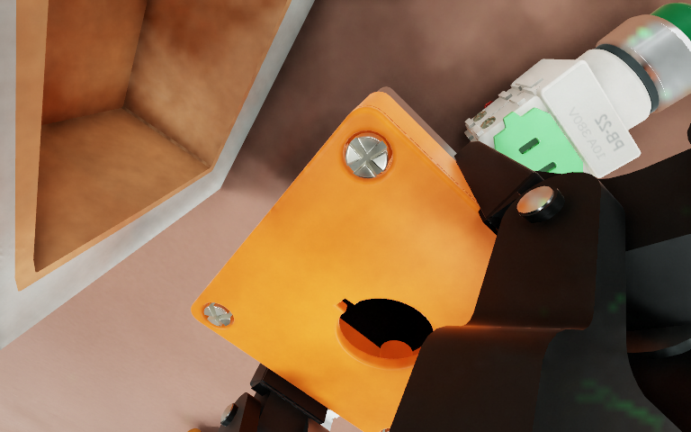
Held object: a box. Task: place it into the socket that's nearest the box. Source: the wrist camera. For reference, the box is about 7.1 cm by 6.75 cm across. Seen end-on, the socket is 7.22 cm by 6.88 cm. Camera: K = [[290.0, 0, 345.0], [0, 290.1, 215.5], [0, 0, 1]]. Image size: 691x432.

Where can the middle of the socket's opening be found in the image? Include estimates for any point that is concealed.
(181, 111)
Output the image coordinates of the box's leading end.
(299, 178)
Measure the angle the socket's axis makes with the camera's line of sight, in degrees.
65
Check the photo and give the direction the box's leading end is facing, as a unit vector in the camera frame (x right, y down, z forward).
[-0.75, -0.63, -0.19]
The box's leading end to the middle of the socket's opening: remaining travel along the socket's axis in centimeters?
3.41 cm
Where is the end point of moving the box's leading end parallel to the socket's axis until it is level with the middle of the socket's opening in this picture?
(201, 109)
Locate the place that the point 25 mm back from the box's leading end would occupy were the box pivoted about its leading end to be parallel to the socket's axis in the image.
(363, 224)
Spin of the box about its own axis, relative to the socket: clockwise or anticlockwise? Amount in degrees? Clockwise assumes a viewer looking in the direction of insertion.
1 degree clockwise
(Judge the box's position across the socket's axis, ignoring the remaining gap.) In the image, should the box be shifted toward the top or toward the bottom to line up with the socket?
Toward the bottom
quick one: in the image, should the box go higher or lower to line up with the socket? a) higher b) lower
b
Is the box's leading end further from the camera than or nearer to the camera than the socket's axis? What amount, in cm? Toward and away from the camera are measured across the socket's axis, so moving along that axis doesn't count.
0.88 cm further
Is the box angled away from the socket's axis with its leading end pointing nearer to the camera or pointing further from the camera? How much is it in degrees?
2 degrees nearer
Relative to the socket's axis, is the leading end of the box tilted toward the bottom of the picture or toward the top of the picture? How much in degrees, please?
5 degrees up
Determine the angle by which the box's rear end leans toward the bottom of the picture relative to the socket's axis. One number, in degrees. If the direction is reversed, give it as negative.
+5
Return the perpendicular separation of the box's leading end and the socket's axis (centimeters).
0.95
